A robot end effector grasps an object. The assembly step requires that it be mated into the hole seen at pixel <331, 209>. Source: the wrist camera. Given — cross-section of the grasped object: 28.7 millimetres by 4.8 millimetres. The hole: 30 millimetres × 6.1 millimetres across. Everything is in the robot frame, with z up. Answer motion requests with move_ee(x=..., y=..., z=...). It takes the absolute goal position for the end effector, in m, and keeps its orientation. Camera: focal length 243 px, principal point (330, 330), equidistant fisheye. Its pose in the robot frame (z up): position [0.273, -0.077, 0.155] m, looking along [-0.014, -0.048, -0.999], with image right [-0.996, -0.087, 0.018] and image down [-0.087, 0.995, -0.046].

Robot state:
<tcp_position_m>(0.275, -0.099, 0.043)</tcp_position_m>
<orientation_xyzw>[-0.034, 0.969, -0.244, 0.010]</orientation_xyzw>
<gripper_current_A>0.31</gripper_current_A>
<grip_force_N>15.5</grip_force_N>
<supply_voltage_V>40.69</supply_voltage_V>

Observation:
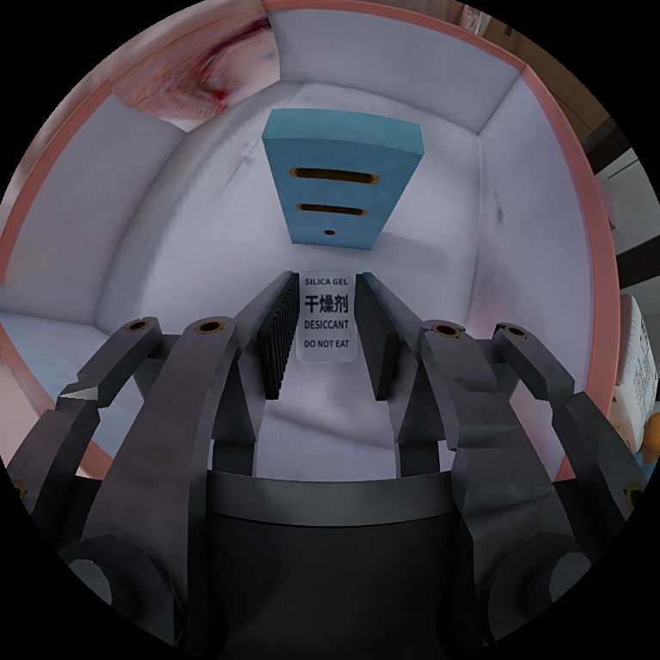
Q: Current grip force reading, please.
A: 15.5 N
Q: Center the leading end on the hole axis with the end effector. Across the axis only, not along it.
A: move_ee(x=0.275, y=-0.099, z=0.060)
